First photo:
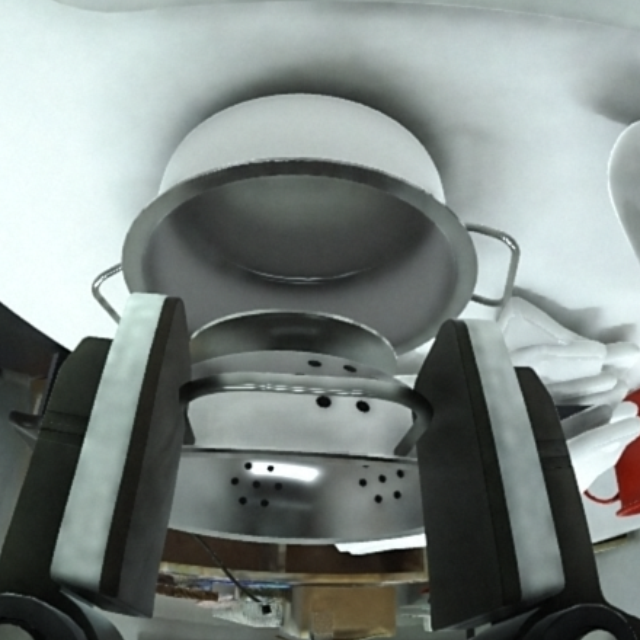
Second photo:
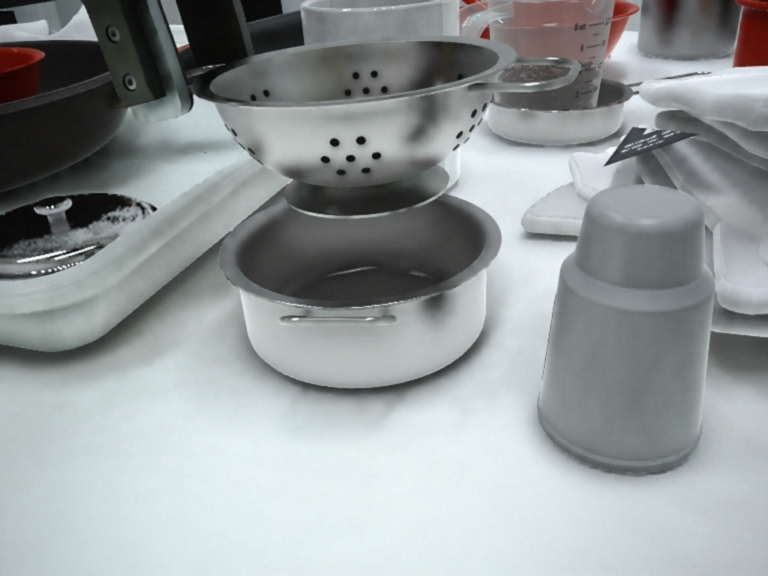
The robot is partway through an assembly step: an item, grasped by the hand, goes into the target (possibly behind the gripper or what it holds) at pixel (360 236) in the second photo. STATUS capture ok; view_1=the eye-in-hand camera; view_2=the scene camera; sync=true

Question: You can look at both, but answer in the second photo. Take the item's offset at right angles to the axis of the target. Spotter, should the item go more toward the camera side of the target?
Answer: No

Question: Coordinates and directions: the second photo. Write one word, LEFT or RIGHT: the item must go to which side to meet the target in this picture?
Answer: LEFT

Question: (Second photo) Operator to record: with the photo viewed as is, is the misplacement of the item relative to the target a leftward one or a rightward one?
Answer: Rightward
